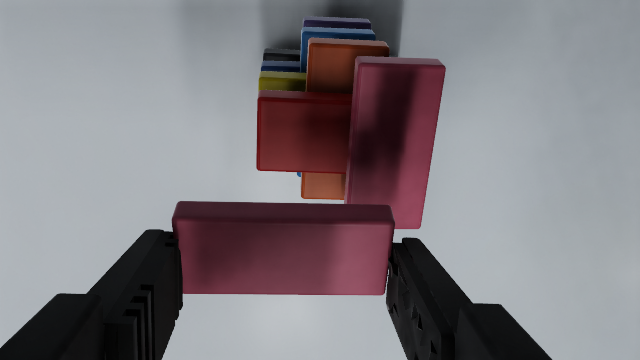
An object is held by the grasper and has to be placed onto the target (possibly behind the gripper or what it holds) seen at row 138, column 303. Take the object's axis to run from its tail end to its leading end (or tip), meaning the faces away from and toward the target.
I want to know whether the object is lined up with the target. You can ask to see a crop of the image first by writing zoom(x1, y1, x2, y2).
zoom(110, 0, 430, 320)
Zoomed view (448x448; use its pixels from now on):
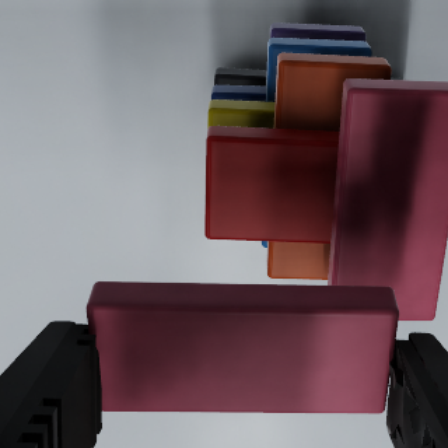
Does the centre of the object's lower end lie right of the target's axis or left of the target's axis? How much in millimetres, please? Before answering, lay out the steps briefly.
Leading end at (244, 335), target at (270, 193)
Gap along the axis ≈ 26.8 mm
Pushed straight on, it lands at (244, 250)
Its miss has a component of 28.1 px left
Scale that way ≈ 5.64 px/mm
Offset = 28.1 / 5.64 = 5.0 mm
Final answer: Left, 5.0 mm
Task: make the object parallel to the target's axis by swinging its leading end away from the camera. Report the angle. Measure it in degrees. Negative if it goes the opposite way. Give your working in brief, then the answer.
Leading end at (244, 335)
10 mm back along its center line: (243, 379)
If it were straight, that would be at (244, 376)
The difference has a component of 3.7 px away from the camera
At about 5.79 px/mm, that's 3.7 / 5.79 = 0.6 mm
Its tail end leans asin(0.6 / 10) = 3° that way, so its leading end points toward the camera
Final answer: 3
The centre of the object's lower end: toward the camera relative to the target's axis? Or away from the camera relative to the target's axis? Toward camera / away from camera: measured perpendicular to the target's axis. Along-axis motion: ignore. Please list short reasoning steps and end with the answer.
Leading end at (244, 335), target at (270, 193)
Gap along the axis ≈ 26.8 mm
Pushed straight on, it lands at (244, 250)
Its miss has a component of 56.5 px away from the camera
Scale that way ≈ 5.07 px/mm
Offset = 56.5 / 5.07 = 11.1 mm
Final answer: Away
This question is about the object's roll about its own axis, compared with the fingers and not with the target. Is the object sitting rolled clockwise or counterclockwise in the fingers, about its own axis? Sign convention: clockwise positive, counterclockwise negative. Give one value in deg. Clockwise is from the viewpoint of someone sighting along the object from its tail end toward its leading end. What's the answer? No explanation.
-1
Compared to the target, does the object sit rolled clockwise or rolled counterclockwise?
Counterclockwise
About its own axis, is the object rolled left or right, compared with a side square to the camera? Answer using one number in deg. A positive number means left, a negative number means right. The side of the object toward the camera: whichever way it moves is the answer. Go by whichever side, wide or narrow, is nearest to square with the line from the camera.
0
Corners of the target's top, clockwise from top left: (204, 135), (341, 142), (330, 246), (202, 241)
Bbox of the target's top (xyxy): [202, 135, 341, 246]
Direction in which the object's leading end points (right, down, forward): [-0.04, -0.53, 0.85]
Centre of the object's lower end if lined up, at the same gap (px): (276, 269)
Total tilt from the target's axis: 4 degrees
